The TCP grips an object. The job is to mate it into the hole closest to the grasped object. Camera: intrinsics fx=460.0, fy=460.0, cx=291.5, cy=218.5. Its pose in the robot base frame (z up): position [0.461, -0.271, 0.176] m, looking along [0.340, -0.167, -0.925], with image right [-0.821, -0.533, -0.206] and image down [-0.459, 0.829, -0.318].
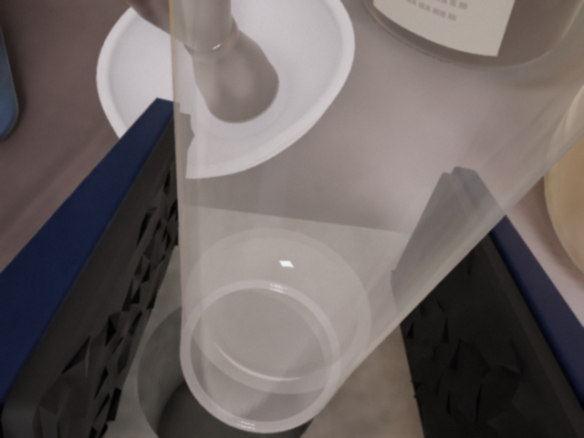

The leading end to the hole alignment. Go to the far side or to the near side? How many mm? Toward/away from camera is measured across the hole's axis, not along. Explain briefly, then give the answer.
Leading end at (262, 350), hole at (234, 366)
Gap along the axis ≈ 2.9 mm
Pushed straight in, it lands at (261, 356)
Its miss has a component of 10.4 px to the far side
Scale that way ≈ 4.35 px/mm
Offset = 10.4 / 4.35 = 2.4 mm
=> Near side, 2.4 mm
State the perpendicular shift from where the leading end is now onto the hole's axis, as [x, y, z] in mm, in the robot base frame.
[3.3, 4.5, 2.7]
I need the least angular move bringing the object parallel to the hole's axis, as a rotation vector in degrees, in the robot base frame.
[-2, 6, 4]
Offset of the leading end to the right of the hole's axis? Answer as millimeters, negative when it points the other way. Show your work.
Leading end at (262, 350), hole at (234, 366)
Gap along the axis ≈ 2.9 mm
Pushed straight in, it lands at (261, 356)
Its miss has a component of 26.8 px right
Scale that way ≈ 4.69 px/mm
Offset = 26.8 / 4.69 = 5.7 mm
=> 5.7
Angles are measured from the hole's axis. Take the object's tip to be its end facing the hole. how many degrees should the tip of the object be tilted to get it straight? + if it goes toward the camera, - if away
+2°
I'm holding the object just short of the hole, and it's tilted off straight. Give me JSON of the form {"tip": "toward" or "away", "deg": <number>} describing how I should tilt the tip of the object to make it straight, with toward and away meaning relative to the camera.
{"tip": "toward", "deg": 2}
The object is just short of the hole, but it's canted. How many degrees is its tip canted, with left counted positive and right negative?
+7°
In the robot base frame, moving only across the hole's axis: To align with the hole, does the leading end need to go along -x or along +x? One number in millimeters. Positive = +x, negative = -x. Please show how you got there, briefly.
Move right ≈ -5.7 mm, along [-0.82, -0.49, -0.29]
Move to the far side ≈ -2.4 mm, along [0.57, -0.70, -0.42]
x: -5.7 × -0.82 + -2.4 × 0.57 = 3.3 mm
=> 3.3
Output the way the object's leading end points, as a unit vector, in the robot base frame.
[0.12, 0.55, -0.83]
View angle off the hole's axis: 27 deg
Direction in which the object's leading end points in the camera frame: [-0.22, 0.66, 0.72]
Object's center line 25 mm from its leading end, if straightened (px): (269, 278)
